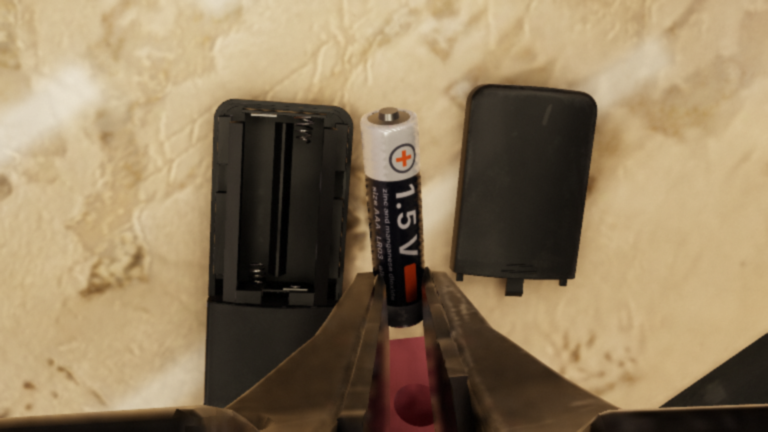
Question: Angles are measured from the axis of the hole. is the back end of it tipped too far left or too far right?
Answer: left

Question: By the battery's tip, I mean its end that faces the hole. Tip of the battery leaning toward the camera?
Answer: Yes

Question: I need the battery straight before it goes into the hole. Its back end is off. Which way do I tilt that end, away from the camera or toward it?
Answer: Toward the camera.

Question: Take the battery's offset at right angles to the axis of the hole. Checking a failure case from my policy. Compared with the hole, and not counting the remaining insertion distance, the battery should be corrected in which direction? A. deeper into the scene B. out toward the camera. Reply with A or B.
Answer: B

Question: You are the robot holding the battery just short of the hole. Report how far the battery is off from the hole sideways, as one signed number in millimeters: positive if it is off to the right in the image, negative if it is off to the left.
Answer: -8.4 mm

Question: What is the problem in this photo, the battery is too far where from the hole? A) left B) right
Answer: A

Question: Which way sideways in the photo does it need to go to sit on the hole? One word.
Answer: right
